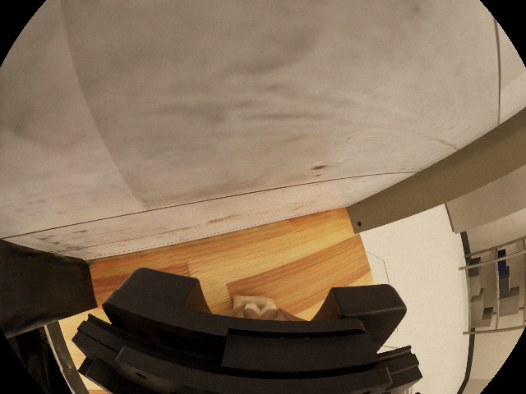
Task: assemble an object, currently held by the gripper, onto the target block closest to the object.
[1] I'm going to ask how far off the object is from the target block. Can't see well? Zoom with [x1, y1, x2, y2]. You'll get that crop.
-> [220, 270, 320, 370]
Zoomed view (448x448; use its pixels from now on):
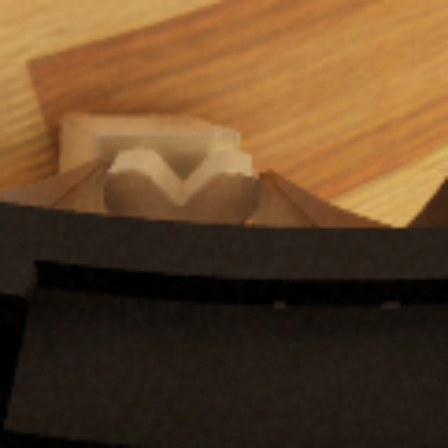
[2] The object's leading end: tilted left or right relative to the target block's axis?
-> right
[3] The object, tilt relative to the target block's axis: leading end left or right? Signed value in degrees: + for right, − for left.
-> +22
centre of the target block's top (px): (169, 205)
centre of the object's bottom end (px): (182, 212)
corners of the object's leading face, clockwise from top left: (114, 146), (252, 149), (249, 274), (111, 270)
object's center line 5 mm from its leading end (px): (181, 217)
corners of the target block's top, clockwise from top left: (96, 133), (241, 130), (238, 270), (93, 280)
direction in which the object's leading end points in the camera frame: [0.01, 0.37, 0.93]
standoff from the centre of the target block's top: 7.3 mm
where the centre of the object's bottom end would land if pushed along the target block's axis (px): (168, 204)
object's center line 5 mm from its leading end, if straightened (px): (191, 217)
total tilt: 22 deg
